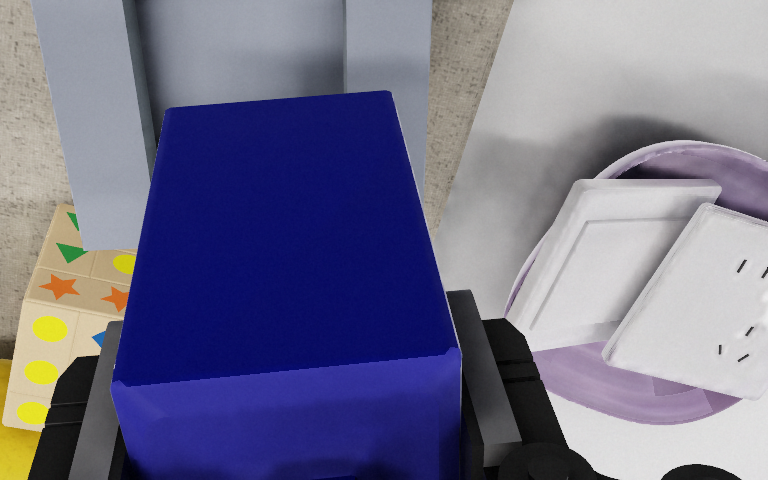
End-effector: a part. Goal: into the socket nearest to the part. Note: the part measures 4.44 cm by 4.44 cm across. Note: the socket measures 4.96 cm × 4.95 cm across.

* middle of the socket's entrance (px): (242, 89)
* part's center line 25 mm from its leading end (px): (293, 264)
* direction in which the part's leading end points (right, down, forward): [-0.11, -0.56, 0.82]
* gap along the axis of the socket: 37 mm
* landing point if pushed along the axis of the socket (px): (288, 114)
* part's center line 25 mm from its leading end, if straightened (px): (291, 264)
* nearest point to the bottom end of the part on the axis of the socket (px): (237, 167)

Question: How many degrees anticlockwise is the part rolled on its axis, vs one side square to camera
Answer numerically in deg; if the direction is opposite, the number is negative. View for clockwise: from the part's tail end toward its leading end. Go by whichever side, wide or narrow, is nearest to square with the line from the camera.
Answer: 3.3

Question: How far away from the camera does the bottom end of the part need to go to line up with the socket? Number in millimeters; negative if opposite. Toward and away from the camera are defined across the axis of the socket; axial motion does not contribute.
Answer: -6

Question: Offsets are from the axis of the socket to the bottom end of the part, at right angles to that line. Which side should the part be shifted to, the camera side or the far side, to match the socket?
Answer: The camera side, 6 mm.

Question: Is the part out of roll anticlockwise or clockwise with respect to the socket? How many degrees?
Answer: 2.8° anticlockwise

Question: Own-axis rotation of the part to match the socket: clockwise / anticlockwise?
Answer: clockwise
